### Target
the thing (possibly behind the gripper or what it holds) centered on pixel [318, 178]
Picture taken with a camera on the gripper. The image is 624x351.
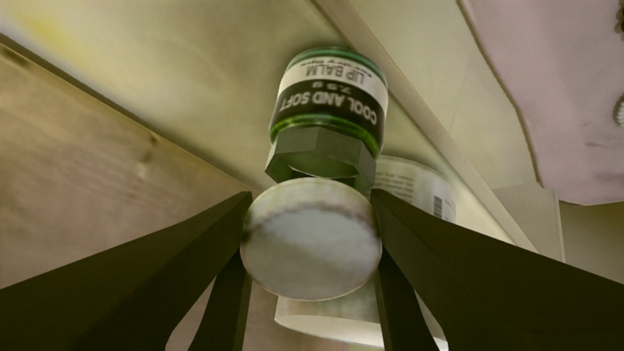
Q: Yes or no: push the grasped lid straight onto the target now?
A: No. Tilt the grasped lid's tail end 7 degrees to the left and 27 degrees away from the viewer, pivoting on its leading end. Shift the grasped lid 3.7 mm toward the viewer. Then guide it straight on.
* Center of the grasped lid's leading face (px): (311, 230)
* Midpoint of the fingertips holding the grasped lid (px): (311, 211)
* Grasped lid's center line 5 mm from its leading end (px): (311, 245)
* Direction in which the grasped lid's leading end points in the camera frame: [0.00, -0.60, 0.80]
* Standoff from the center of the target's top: 12.4 mm
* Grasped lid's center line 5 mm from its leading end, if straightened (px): (307, 250)
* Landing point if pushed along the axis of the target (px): (319, 184)
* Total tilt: 28 degrees
